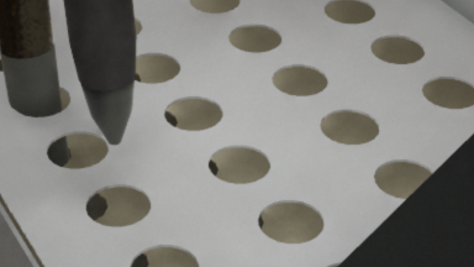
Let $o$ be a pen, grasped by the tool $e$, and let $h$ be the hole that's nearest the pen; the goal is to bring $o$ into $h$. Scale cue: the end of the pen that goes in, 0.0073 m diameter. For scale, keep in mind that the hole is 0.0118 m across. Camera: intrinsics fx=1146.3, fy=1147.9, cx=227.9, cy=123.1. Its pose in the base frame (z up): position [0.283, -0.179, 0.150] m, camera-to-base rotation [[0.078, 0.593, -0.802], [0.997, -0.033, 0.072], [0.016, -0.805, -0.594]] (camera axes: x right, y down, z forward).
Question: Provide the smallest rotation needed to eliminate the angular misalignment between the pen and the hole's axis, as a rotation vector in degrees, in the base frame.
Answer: [-3, -5, 0]

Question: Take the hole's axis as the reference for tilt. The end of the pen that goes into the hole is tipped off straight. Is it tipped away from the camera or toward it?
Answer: away

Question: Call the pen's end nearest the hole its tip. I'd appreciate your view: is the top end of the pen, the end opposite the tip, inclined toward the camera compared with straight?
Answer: Yes

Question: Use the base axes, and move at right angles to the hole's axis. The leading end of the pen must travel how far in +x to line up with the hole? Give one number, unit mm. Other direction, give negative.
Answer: -2.7

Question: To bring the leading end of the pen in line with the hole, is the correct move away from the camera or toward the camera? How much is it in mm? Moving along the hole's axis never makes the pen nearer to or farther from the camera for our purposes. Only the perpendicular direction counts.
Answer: away, 2.7 mm

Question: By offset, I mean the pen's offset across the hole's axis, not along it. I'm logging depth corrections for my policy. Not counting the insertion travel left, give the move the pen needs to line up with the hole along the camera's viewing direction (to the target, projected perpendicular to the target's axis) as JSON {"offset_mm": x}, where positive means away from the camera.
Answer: {"offset_mm": 2.7}

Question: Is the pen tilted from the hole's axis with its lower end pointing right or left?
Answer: right

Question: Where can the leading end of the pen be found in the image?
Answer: [114, 140]

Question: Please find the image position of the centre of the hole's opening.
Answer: [118, 205]

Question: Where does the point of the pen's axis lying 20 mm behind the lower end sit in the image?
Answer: [103, 48]

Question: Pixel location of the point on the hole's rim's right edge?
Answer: [151, 203]

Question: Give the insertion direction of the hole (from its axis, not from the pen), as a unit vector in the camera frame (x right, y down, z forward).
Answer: [-0.02, 0.80, 0.59]

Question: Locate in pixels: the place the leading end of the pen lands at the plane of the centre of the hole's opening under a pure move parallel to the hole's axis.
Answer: [118, 214]

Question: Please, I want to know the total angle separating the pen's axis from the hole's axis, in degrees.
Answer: 5°
